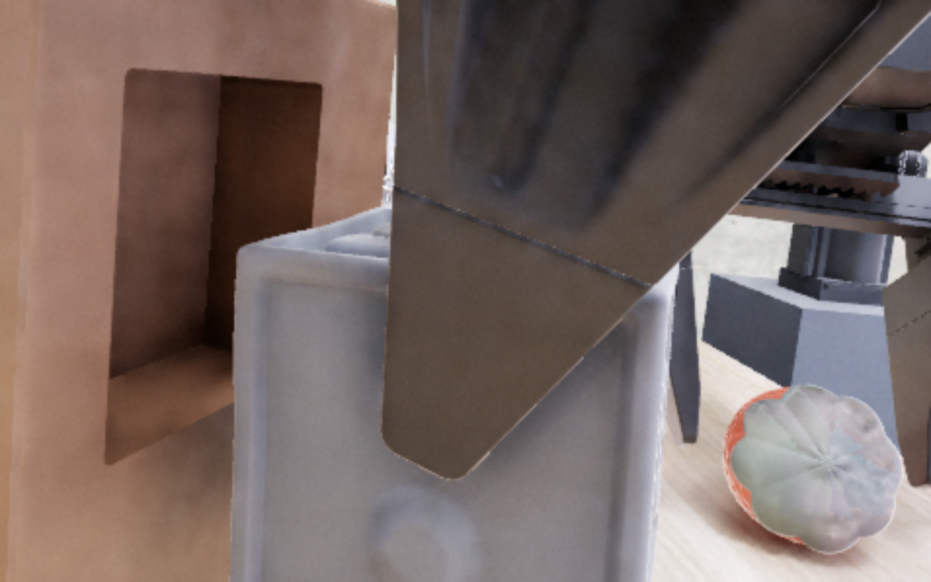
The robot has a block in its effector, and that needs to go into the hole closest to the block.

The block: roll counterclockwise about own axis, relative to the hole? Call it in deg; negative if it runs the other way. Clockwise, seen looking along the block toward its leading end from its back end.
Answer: 0
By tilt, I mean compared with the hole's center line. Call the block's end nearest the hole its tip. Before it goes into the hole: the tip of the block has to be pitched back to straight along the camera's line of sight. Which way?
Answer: Away from the lens
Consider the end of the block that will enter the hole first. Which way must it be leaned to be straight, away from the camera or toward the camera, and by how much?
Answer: Away from the camera, 3°
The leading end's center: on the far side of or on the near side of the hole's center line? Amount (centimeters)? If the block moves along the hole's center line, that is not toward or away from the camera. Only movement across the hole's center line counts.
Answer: 1.26 cm to the far side
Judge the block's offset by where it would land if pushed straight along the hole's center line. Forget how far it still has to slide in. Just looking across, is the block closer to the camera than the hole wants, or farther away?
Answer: farther away
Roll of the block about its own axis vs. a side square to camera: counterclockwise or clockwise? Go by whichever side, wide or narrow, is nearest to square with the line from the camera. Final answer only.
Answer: counterclockwise
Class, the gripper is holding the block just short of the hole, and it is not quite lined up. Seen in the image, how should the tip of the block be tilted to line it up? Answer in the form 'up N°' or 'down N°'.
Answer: up 4°
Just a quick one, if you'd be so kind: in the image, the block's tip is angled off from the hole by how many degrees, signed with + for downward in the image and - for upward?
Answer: +4°
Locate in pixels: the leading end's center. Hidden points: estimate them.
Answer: x=309, y=384
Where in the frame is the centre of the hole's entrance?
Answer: x=229, y=247
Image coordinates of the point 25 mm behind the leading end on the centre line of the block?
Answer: x=455, y=409
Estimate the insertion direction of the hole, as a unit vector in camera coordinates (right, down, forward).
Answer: [-0.89, -0.13, 0.45]
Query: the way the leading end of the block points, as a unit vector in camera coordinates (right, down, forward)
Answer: [-0.92, -0.07, 0.38]
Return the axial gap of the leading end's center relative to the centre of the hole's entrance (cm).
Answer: 1.36
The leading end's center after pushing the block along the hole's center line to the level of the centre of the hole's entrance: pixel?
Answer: x=241, y=366
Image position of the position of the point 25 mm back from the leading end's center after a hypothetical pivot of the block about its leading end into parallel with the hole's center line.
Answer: x=451, y=421
